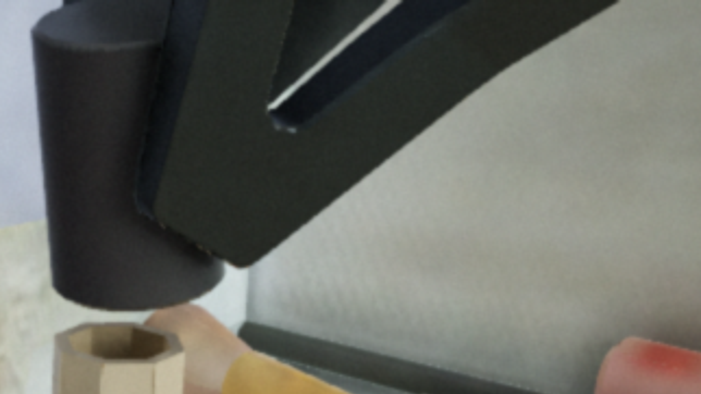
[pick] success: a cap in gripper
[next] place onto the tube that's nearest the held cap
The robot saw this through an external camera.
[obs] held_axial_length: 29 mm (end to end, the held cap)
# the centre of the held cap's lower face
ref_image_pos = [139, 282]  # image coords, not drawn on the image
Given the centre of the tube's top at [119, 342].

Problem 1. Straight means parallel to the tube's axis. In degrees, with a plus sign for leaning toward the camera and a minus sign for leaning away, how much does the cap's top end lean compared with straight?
+3°
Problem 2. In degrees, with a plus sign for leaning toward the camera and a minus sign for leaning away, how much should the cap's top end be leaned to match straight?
-3°
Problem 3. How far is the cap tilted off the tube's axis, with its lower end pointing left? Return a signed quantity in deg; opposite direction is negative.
-7
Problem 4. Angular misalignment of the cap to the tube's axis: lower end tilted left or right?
Right
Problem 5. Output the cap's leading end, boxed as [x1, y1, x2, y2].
[52, 251, 225, 314]
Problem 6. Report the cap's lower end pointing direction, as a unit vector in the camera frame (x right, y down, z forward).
[0.07, 0.92, 0.39]
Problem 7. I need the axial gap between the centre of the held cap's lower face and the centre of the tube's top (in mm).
6
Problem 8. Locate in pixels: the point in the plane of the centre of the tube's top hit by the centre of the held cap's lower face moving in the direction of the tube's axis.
[135, 339]
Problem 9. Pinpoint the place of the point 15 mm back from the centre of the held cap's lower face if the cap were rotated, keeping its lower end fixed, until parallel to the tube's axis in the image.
[146, 146]
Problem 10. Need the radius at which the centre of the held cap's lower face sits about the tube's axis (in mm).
2
